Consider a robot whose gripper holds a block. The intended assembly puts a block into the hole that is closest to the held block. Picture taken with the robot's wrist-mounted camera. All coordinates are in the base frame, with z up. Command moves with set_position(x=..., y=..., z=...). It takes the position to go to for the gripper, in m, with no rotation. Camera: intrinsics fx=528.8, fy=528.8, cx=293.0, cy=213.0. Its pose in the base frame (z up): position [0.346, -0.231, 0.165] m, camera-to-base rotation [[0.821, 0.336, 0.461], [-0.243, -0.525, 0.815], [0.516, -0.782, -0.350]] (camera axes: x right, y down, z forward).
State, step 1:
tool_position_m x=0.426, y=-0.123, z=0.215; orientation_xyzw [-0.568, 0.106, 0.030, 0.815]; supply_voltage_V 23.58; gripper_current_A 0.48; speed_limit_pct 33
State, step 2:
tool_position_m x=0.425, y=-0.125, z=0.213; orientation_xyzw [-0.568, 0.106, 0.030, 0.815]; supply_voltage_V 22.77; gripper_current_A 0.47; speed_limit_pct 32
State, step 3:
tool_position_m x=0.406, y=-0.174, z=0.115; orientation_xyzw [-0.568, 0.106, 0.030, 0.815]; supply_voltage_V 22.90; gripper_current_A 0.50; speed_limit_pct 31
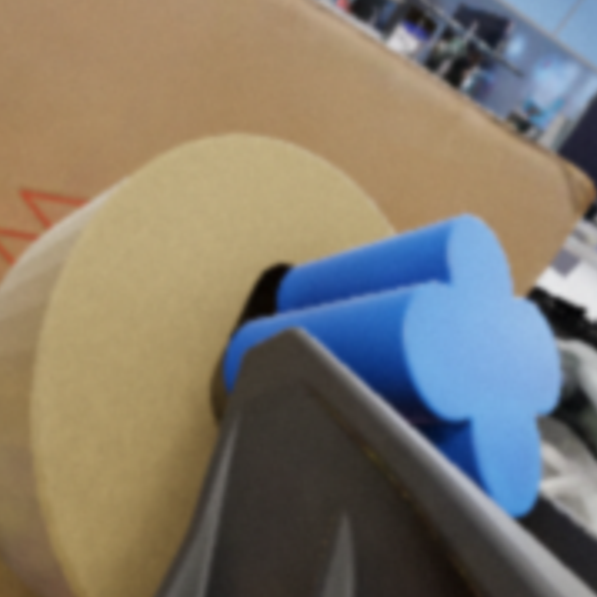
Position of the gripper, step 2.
x=0.425, y=-0.125, z=0.213
